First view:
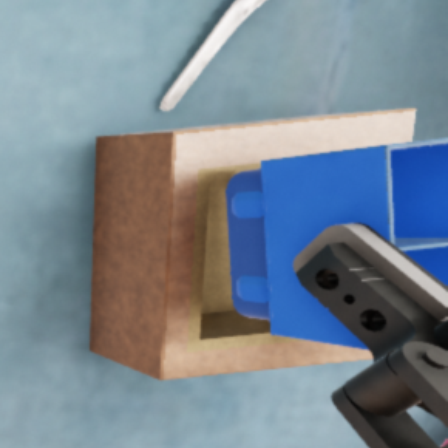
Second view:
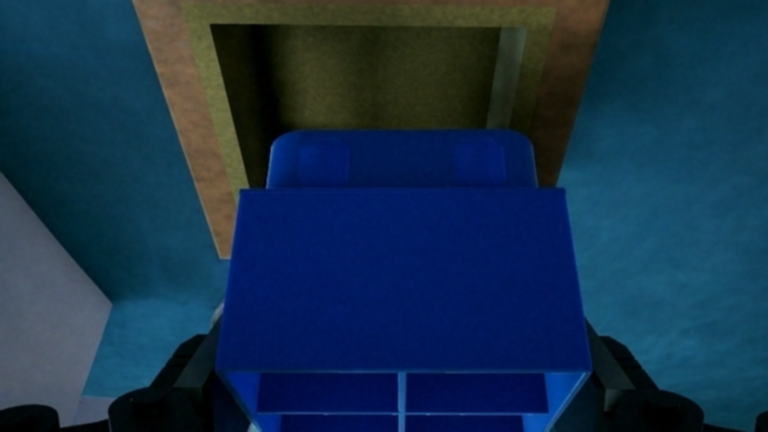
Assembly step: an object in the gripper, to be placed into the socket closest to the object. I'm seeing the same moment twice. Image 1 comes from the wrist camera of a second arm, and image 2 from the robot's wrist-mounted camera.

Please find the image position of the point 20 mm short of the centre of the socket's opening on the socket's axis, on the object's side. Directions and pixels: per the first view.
(341, 262)
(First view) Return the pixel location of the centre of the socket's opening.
(285, 254)
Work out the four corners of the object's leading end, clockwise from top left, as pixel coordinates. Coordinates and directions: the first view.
(223, 173), (373, 156), (381, 304), (232, 319)
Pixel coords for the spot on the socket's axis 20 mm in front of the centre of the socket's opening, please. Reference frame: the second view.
(367, 200)
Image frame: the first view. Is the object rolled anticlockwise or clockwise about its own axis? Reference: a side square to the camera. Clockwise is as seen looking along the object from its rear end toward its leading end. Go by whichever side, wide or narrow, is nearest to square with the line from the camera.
anticlockwise
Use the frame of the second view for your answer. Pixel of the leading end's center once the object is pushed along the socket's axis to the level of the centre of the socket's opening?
(401, 163)
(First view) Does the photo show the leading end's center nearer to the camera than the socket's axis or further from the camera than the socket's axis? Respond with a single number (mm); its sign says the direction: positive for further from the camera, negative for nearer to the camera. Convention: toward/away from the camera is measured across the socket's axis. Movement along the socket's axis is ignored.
-9.7
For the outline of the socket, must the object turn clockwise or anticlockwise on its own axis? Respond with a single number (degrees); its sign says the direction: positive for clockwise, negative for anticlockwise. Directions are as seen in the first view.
1
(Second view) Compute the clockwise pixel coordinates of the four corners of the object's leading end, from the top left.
(265, 129), (538, 127), (503, 256), (299, 256)
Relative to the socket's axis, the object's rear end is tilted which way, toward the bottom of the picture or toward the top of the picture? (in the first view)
up
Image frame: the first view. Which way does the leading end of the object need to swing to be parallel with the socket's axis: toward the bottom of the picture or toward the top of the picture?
up
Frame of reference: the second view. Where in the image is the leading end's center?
(401, 201)
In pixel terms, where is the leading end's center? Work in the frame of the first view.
(302, 238)
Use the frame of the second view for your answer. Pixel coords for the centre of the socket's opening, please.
(370, 138)
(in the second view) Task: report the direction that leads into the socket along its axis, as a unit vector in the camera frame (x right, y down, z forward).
[0.03, -0.78, 0.62]
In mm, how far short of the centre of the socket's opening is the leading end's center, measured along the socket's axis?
13.0 mm
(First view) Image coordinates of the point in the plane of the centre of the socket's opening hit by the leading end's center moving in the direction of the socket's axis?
(268, 234)
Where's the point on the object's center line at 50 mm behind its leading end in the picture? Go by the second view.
(402, 401)
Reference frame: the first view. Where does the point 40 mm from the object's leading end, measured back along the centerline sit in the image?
(436, 239)
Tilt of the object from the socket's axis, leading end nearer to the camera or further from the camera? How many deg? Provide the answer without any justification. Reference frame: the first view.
further, 3°
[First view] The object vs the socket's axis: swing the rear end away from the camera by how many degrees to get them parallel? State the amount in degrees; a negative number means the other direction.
3
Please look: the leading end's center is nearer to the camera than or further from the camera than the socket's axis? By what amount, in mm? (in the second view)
further, 8.6 mm
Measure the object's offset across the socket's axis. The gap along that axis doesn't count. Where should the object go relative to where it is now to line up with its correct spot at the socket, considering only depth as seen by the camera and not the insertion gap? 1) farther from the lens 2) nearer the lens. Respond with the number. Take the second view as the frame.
2
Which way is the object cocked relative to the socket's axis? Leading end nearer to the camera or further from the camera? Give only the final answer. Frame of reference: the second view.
nearer
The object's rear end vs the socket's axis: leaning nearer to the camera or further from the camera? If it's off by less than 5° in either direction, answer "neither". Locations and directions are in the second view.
further
